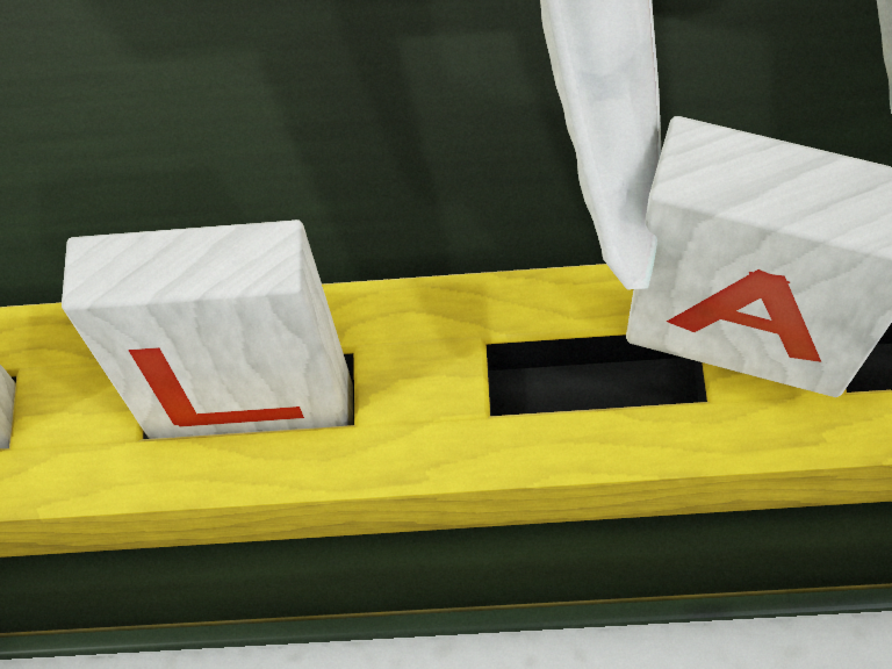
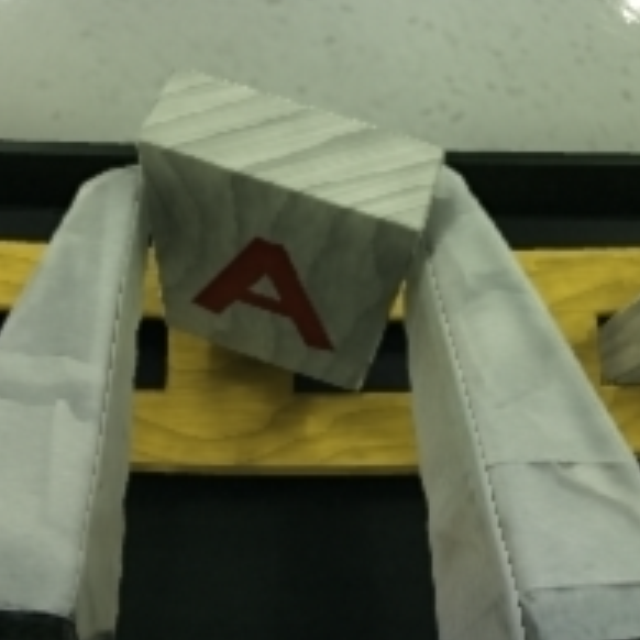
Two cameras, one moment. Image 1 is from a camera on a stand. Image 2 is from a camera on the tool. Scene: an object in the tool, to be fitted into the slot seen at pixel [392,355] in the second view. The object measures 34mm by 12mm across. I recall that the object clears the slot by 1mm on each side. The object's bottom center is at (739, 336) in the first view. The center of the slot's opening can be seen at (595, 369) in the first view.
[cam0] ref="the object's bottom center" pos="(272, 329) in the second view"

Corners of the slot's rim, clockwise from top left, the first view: (483, 338), (700, 323), (710, 401), (488, 416)
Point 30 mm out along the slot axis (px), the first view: (599, 282)
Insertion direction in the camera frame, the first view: [0.07, 0.45, 0.89]
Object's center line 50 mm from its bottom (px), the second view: (288, 170)
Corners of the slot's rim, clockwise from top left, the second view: (292, 316), (487, 315), (492, 392), (291, 394)
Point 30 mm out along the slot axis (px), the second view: (425, 312)
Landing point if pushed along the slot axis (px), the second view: (269, 345)
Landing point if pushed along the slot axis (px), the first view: (731, 370)
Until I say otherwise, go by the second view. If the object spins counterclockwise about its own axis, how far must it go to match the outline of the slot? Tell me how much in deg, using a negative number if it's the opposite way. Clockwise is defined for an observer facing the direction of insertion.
19.8
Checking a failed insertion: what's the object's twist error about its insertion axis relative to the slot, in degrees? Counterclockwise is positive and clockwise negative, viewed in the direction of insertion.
-19.8°
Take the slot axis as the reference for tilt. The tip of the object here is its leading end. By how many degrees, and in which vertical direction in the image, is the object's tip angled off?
8.2° down
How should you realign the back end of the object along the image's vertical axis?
Tilt it down
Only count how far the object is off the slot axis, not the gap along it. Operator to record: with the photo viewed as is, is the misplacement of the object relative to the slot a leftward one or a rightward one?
Leftward
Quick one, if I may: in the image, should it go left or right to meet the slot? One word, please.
right
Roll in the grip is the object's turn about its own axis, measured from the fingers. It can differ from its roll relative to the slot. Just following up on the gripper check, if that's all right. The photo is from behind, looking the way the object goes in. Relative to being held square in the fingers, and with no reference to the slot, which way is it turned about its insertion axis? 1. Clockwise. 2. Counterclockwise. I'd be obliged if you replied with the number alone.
1
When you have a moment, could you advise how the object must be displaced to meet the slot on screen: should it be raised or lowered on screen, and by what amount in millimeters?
Lowered, 2.2 mm
